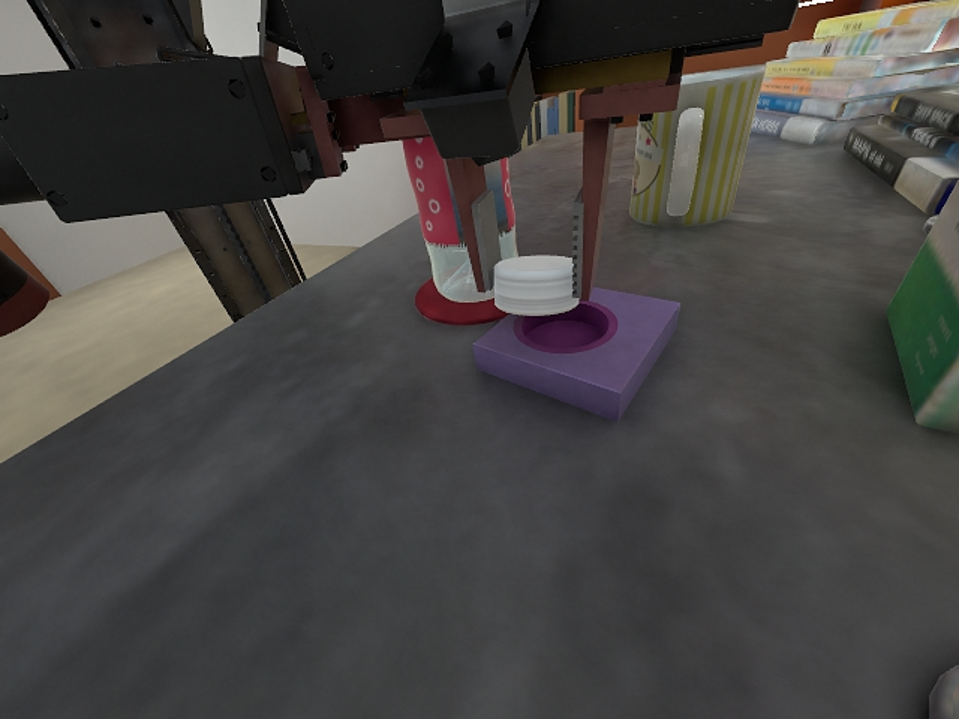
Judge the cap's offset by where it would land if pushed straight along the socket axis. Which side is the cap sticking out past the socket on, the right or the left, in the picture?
left

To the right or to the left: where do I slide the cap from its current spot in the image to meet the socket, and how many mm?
To the right, 12.9 mm

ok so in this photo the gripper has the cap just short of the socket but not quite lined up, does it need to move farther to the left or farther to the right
farther to the right

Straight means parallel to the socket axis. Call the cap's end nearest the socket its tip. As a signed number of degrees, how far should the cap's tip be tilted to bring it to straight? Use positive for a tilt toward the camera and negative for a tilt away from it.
-12°

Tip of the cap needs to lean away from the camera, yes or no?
Yes

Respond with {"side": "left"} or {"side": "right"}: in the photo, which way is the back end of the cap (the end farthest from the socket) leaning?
{"side": "right"}
